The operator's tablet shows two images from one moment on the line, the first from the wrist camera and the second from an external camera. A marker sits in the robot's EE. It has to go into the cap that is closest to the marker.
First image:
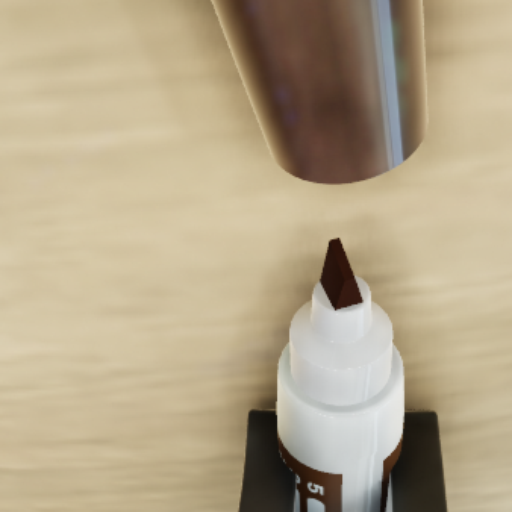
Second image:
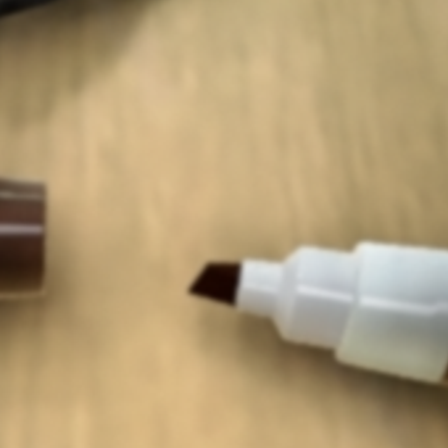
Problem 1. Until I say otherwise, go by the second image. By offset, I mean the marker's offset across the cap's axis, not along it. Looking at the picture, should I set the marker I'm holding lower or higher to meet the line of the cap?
higher
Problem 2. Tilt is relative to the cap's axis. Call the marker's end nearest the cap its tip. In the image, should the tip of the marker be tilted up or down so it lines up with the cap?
down
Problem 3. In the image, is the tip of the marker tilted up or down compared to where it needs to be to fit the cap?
up
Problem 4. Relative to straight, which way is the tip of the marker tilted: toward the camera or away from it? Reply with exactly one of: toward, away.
away
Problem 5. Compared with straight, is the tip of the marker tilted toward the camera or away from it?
The tip is tilted 7° away from the camera.
